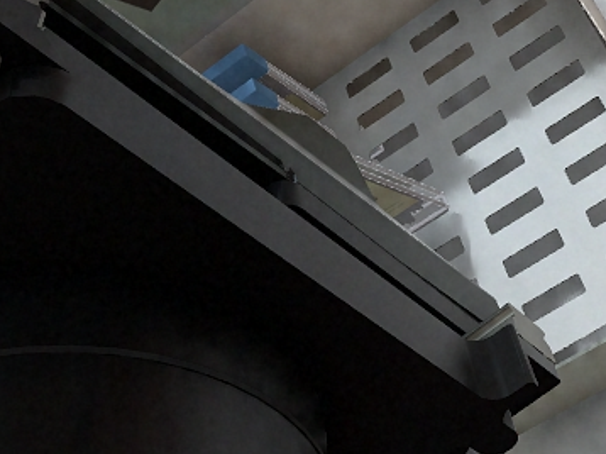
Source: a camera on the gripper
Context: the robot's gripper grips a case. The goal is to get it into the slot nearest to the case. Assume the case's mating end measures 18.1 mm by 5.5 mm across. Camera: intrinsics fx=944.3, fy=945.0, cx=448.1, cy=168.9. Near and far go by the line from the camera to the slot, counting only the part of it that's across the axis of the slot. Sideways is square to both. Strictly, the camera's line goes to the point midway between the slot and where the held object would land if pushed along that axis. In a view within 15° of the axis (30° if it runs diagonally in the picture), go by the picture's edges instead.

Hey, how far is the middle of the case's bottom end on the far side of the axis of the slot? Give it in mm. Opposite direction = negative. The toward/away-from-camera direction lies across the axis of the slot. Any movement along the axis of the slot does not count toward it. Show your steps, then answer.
Leading end at (422, 216), slot at (421, 218)
Gap along the axis ≈ 5.2 mm
Pushed straight in, it lands at (431, 221)
Its miss has a component of 10.6 px to the near side
Scale that way ≈ 2.79 px/mm
Offset = 10.6 / 2.79 = 3.8 mm
=> -3.8
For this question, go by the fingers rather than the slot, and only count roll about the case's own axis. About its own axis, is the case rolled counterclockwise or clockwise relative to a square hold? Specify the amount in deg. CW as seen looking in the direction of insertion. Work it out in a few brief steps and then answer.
Across its leading end, its midline runs from (397, 232) to (448, 199)
Square in the fingers, that would run from (399, 235) to (446, 196)
So it's rolled about 7° clockwise
=> Clockwise, 7 deg
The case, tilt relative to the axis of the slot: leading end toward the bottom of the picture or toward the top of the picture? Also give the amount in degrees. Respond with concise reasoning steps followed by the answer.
Leading end at (422, 216)
20 mm back along its center line: (383, 201)
If it were straight, that would be at (383, 191)
The difference has a component of 8.6 px toward the bottom of the picture
At about 3.81 px/mm, that's 8.6 / 3.81 = 2.3 mm
Its rear end leans asin(2.3 / 20) = 7° that way, so its leading end points toward the top of the picture
=> Up, 7 deg
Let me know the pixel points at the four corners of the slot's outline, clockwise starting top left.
(394, 225), (443, 194), (449, 210), (399, 242)
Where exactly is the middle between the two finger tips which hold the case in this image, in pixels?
(260, 149)
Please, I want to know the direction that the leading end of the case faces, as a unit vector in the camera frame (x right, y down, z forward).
[0.49, 0.23, 0.84]
